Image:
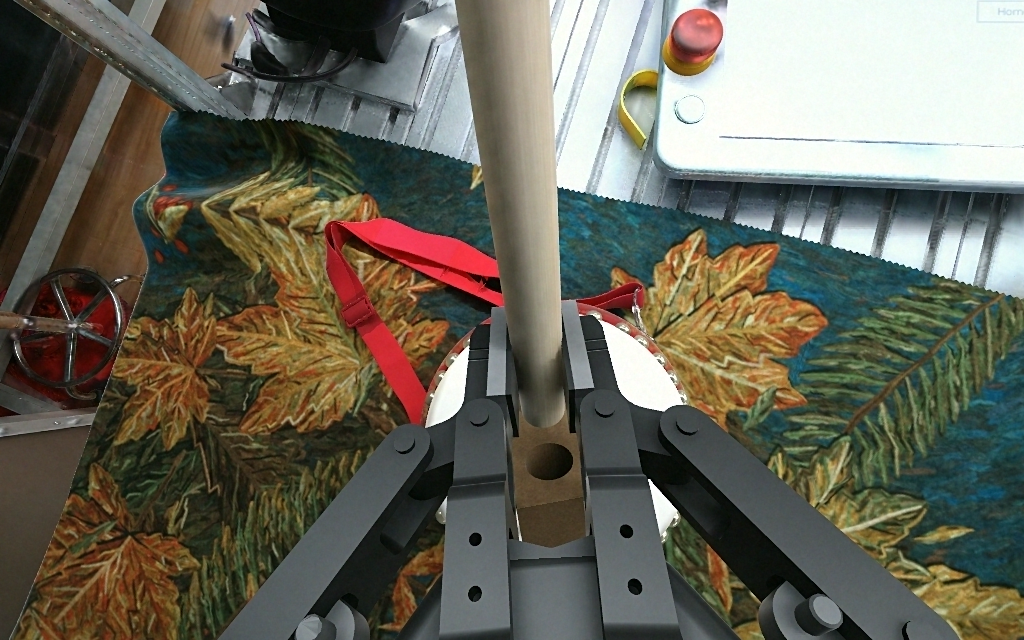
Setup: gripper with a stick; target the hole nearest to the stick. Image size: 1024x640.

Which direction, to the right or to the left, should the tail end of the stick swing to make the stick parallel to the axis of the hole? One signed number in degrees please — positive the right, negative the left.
-1
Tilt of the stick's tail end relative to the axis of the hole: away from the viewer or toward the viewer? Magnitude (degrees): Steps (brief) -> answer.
If it were straight, the stick would be seen about 50° from end-on
It's seen about 37° from end-on
Its tail end leans 50 - 37 = 13° toward the viewer, so its leading end points away from the viewer
Answer: 13° toward
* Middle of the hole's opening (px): (548, 460)
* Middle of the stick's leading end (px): (543, 411)
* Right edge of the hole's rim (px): (573, 458)
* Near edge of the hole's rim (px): (551, 480)
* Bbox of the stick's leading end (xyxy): [522, 395, 564, 429]
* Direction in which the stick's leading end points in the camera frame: [0.11, 0.75, 0.65]
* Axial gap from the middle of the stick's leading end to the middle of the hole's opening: 24.6 mm
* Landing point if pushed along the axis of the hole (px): (549, 462)
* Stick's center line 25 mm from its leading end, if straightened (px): (536, 351)
